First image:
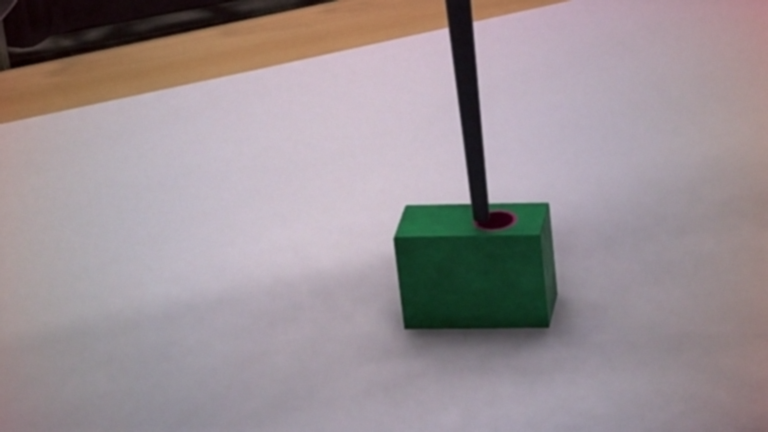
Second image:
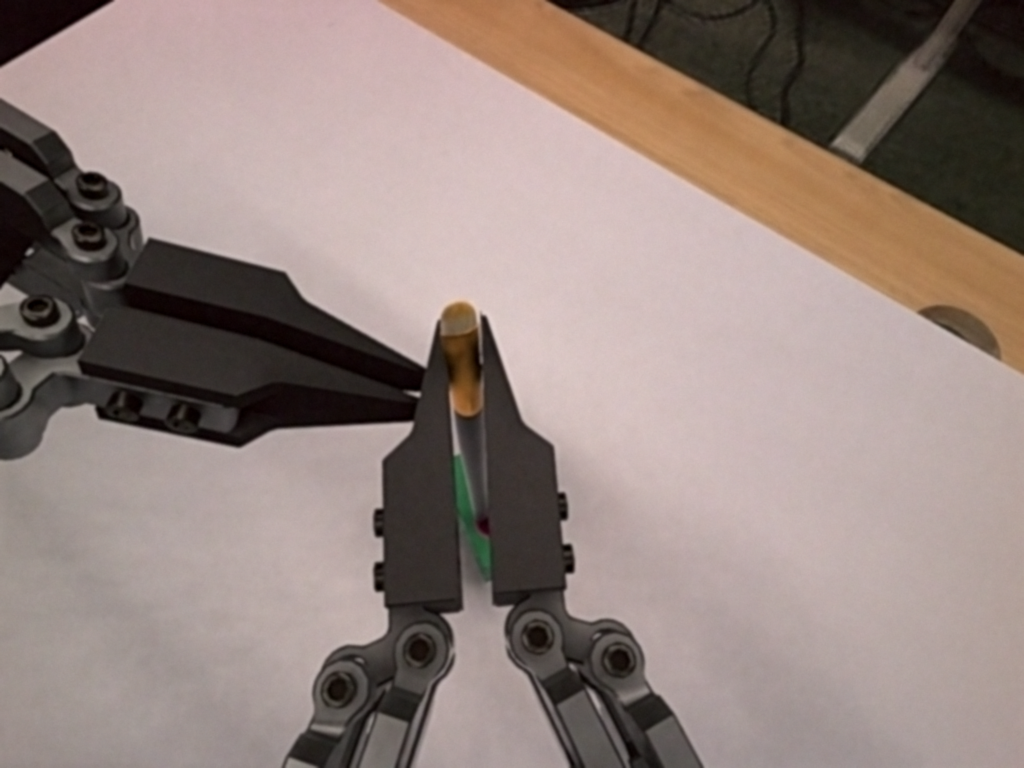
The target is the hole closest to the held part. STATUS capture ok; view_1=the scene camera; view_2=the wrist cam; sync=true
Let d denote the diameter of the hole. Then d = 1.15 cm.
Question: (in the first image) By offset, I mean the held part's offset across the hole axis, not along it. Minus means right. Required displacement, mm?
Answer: -4.2 mm
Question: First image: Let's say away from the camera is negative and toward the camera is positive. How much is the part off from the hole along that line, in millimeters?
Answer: +2.4 mm
